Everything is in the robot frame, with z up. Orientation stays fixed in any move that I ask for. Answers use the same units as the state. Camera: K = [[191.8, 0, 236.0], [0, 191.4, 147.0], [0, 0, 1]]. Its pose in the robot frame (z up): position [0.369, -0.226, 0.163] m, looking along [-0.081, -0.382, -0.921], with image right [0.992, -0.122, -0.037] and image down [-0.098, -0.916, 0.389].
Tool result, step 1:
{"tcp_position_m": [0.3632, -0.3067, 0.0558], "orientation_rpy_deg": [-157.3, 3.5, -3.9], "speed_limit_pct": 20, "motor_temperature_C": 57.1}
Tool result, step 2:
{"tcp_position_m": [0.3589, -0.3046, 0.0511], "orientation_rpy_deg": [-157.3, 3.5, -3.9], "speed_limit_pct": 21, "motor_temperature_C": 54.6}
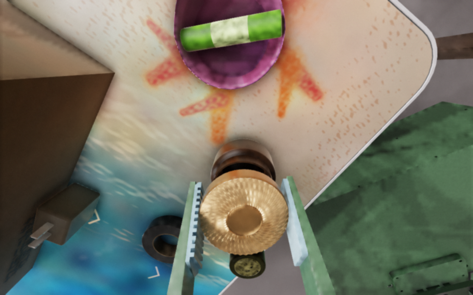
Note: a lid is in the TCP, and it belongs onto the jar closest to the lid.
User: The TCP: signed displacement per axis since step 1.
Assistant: [-0.0043, 0.0021, -0.0047]

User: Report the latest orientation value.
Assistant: [-157.3, 3.5, -3.9]

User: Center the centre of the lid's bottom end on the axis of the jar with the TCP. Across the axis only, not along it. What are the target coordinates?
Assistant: [0.3586, -0.3046, 0.0511]
